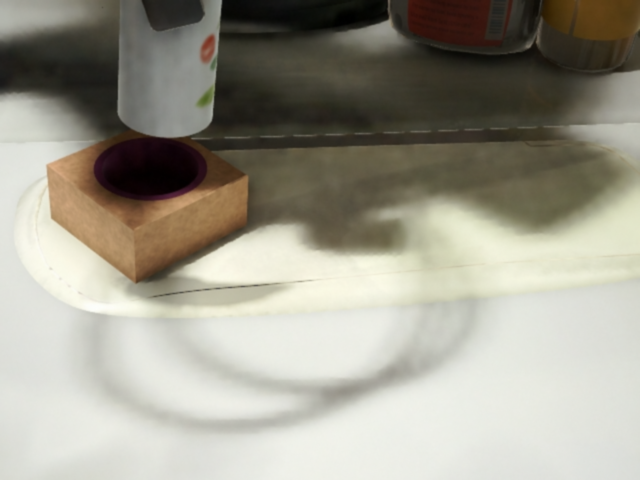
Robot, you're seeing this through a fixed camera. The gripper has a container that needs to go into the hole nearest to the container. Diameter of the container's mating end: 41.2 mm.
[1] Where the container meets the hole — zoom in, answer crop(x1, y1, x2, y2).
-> crop(40, 0, 310, 270)
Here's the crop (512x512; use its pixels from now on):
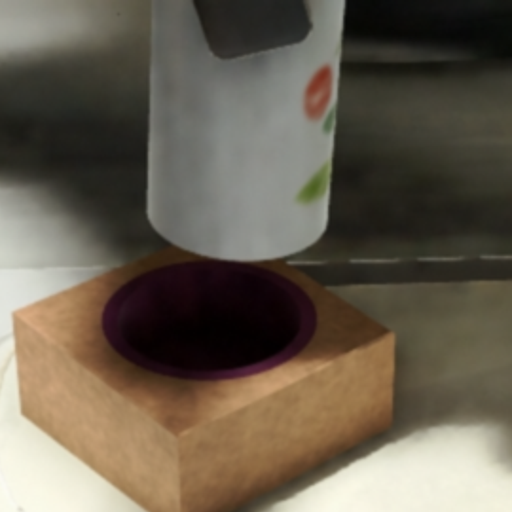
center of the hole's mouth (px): (210, 318)
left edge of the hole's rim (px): (117, 319)
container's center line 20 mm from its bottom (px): (241, 138)
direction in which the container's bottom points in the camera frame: [-0.12, 0.80, 0.59]
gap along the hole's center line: 30 mm
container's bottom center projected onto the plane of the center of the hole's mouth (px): (239, 323)
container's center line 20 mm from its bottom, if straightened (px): (236, 138)
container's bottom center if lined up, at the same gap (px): (207, 209)
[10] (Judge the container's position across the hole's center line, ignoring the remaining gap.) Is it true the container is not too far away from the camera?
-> Yes
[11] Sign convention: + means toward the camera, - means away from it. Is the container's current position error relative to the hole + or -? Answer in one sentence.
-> The error is +.
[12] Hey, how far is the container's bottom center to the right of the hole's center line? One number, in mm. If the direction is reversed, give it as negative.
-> 7
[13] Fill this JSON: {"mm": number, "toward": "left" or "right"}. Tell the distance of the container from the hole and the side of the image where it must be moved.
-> {"mm": 7, "toward": "left"}
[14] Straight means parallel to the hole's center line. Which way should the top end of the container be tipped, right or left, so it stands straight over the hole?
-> It should be tipped left.
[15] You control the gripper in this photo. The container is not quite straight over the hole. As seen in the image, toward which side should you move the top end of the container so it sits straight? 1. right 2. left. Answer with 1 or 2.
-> 2
